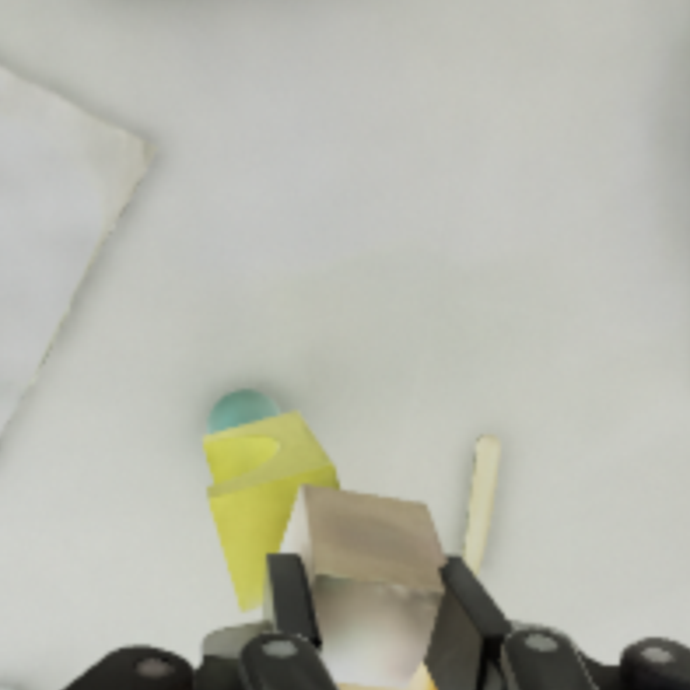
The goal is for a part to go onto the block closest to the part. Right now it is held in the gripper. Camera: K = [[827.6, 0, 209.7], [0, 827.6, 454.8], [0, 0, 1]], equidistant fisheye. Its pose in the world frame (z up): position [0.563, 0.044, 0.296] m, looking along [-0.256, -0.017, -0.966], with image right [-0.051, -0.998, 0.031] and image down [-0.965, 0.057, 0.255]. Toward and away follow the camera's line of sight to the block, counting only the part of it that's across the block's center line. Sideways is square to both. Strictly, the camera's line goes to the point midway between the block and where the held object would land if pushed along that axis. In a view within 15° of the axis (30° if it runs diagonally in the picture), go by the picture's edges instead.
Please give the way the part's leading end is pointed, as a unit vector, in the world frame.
[0.32, -0.04, -0.95]

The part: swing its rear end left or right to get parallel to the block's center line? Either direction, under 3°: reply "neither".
Right

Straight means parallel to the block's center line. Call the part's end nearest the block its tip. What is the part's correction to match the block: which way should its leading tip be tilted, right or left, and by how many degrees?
Left, 9 degrees

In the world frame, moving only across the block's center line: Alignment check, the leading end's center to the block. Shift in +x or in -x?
-x

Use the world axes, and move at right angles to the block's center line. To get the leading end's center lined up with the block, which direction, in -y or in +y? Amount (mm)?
+y, 12.1 mm

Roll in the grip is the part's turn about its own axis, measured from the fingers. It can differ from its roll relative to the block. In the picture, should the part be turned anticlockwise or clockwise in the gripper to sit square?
anticlockwise

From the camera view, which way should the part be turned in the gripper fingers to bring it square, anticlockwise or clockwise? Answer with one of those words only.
anticlockwise

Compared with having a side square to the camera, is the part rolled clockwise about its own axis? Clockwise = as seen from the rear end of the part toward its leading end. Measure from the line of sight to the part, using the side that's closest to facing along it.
Yes

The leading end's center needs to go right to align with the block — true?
No

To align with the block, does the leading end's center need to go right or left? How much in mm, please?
Left, 11.9 mm

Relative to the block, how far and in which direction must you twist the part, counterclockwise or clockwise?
Twist it 27° counterclockwise.

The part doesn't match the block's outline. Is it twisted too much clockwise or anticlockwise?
clockwise

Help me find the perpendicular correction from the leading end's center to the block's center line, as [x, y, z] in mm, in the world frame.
[-1.6, 12.1, 0.0]

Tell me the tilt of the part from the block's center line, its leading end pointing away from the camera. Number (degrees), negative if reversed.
-17

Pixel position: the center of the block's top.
(287, 541)

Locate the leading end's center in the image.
(346, 543)

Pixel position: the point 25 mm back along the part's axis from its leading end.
(363, 624)

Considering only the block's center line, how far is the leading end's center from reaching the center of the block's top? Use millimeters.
8.1 mm

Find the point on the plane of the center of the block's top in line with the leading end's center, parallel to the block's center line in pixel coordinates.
(339, 530)

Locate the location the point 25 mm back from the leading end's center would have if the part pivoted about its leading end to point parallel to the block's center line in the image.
(370, 590)

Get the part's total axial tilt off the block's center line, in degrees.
19°
